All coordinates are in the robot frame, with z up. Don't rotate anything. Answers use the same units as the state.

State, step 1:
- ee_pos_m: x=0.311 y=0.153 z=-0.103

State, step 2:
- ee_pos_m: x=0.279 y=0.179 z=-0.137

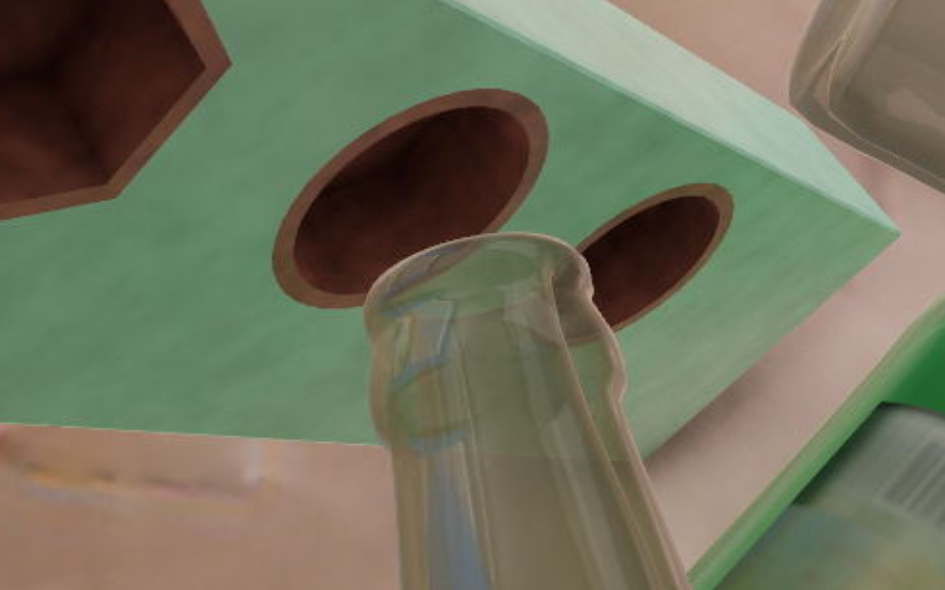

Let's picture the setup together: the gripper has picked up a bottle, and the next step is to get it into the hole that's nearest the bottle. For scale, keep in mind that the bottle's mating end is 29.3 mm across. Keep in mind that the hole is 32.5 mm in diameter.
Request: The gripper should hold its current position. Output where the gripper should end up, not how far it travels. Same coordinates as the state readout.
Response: x=0.279 y=0.179 z=-0.137
